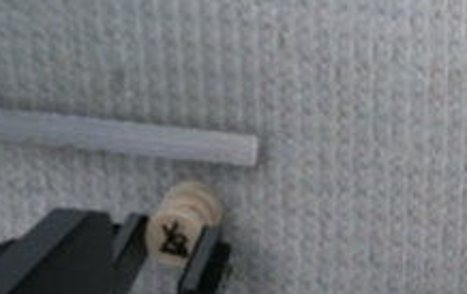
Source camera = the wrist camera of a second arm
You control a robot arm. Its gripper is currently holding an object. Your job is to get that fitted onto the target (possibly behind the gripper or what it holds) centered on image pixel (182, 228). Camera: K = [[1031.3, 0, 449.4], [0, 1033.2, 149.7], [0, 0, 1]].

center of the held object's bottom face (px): (181, 230)
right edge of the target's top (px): (211, 227)
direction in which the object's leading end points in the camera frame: [0.06, -0.27, 0.96]
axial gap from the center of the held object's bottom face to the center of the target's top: 2 mm
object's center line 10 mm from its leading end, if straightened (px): (175, 239)
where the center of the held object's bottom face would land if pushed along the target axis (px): (182, 228)
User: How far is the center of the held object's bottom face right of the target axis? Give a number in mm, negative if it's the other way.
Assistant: 0
